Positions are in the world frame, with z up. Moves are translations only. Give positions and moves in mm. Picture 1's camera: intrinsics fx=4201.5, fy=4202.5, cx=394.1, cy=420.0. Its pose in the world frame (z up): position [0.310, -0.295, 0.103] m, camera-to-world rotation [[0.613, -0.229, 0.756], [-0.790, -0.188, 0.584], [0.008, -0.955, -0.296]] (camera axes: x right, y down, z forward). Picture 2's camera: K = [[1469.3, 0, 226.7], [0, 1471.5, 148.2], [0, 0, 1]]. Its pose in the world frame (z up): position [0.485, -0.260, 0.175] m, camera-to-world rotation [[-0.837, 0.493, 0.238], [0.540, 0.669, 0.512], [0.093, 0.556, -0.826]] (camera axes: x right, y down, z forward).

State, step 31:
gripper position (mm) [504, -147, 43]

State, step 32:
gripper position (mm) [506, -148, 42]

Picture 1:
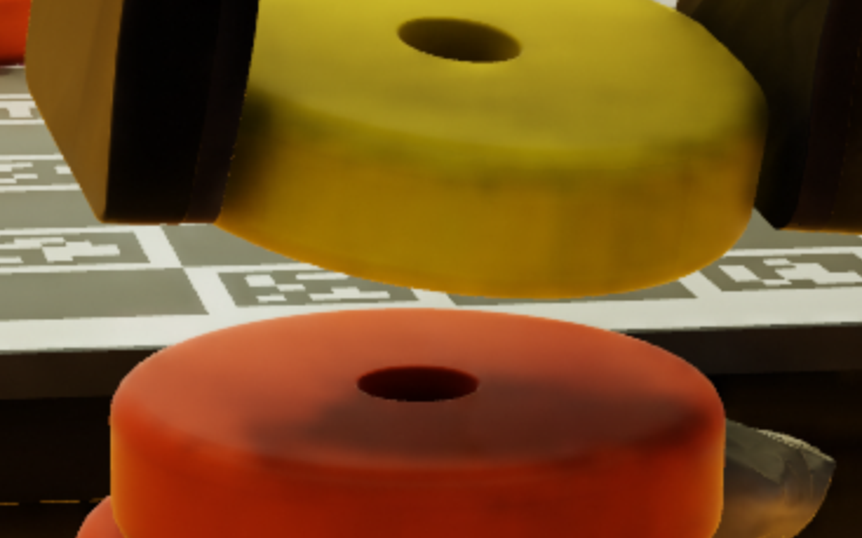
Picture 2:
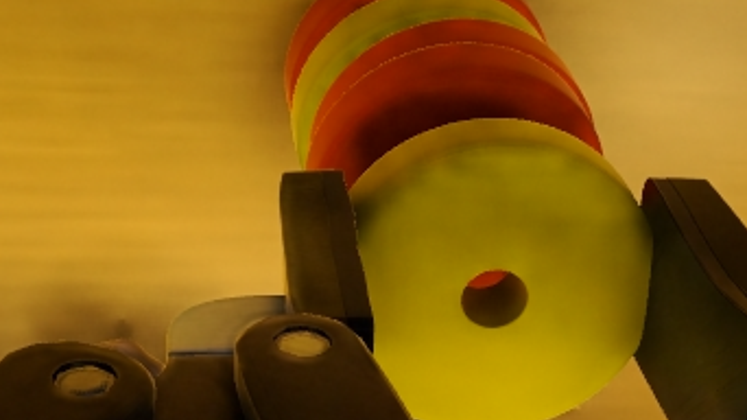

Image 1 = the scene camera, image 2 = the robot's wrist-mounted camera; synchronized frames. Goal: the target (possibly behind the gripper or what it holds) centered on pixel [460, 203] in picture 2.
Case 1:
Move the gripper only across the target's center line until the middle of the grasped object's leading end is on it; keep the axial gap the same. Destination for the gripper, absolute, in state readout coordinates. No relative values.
[506, -146, 42]
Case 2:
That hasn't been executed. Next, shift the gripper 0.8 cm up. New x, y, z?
[506, -148, 50]
